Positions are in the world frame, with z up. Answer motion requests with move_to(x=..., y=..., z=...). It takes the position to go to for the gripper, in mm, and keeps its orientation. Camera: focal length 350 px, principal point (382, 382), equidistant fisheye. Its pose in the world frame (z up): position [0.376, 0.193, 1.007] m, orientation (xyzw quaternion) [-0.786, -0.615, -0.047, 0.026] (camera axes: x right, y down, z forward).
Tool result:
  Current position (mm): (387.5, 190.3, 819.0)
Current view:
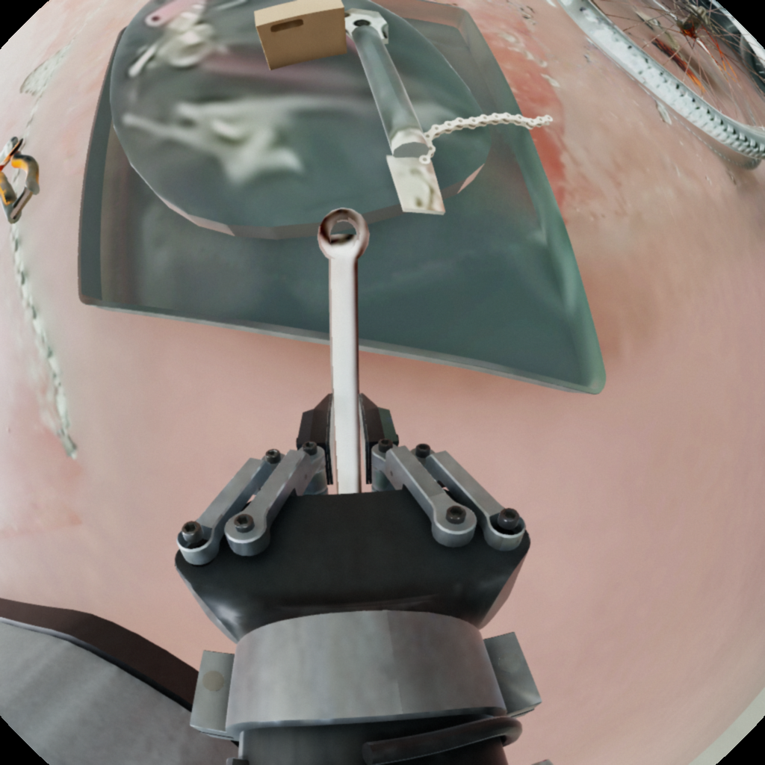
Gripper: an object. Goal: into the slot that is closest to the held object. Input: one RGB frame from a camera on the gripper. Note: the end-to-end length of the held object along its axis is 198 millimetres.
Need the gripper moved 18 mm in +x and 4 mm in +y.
move_to(x=405.5, y=194.3, z=819.0)
